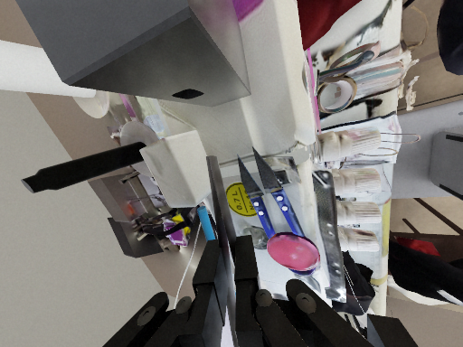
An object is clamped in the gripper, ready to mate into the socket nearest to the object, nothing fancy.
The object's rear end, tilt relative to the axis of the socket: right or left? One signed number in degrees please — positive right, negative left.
-6

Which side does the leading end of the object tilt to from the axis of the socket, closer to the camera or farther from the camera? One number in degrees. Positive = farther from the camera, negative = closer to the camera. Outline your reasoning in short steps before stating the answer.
Leading end at (211, 156)
30 mm back along its center line: (224, 222)
If it were straight, that would be at (228, 212)
The difference has a component of 11.6 px closer to the camera
At about 1.27 px/mm, that's 11.6 / 1.27 = 9.1 mm
Its rear end leans asin(9.1 / 30) = 18° that way, so its leading end points farther from the camera
So: +18

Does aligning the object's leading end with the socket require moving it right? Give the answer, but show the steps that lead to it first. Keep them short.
Leading end at (211, 156), socket at (189, 94)
Gap along the axis ≈ 24.5 mm
Pushed straight in, it lands at (193, 95)
Its miss has a component of 4.1 px right
Scale that way ≈ 2.7 px/mm
Offset = 4.1 / 2.7 = 1.5 mm
So: No

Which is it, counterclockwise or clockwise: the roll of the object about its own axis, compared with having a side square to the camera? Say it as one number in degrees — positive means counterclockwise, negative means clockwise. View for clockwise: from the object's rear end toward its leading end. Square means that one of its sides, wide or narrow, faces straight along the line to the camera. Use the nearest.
+24
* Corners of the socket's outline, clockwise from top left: (168, 95), (189, 87), (206, 93), (188, 99)
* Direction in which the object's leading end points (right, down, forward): [-0.19, -0.98, -0.02]
